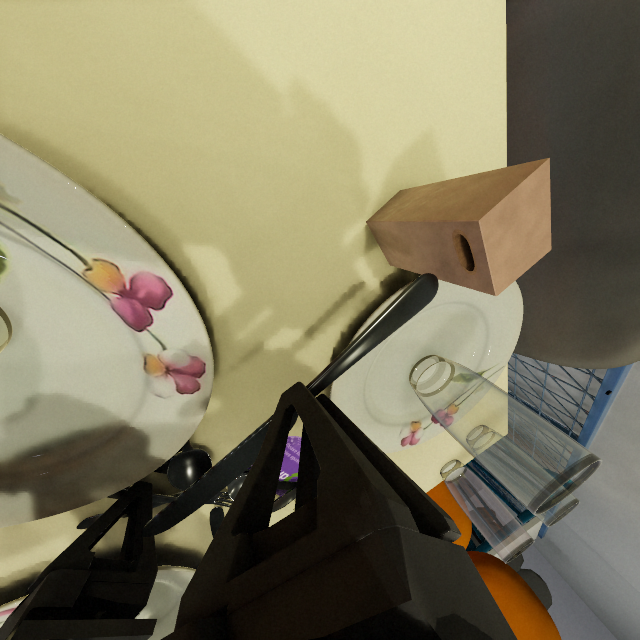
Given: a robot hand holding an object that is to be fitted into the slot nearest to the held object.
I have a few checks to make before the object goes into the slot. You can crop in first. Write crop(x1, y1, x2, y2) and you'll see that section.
crop(300, 190, 490, 380)
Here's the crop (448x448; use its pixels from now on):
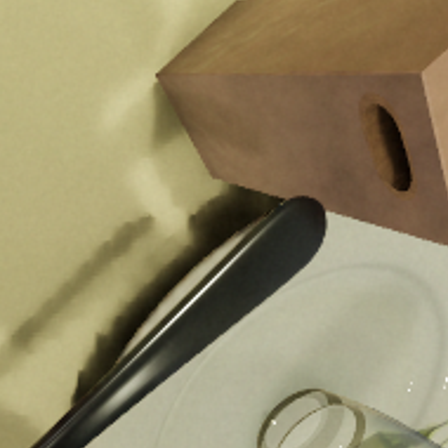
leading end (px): (323, 208)
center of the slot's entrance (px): (388, 150)
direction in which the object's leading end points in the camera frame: [0.74, -0.67, 0.00]
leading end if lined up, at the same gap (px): (344, 189)
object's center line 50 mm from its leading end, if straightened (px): (171, 342)
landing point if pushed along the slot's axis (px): (362, 174)
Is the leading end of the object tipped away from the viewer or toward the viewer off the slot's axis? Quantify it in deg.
away, 3 degrees
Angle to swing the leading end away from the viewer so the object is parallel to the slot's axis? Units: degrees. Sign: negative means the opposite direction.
-3
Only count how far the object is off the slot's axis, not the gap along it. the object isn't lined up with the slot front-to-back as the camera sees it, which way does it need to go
forward, toward the camera
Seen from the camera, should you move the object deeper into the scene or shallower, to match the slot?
Shallower
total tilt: 3 degrees
